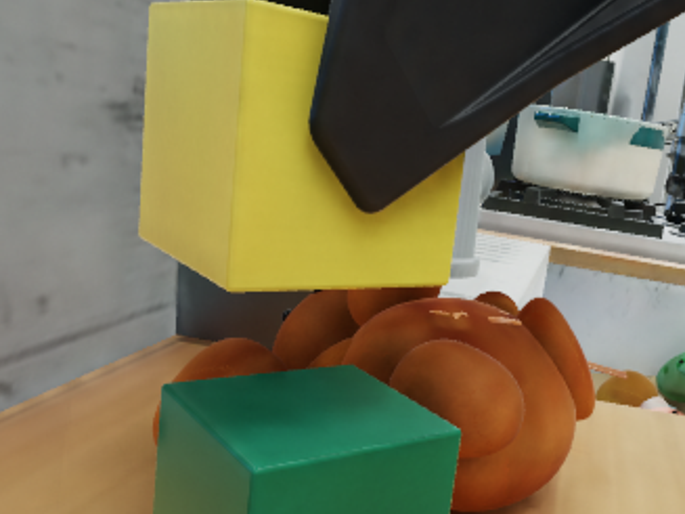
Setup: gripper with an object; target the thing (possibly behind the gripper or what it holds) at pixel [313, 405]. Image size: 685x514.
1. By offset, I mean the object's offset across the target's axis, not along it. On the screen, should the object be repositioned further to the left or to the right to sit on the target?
It should be repositioned further to the right.
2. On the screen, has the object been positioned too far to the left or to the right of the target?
It has been positioned too far to the left.
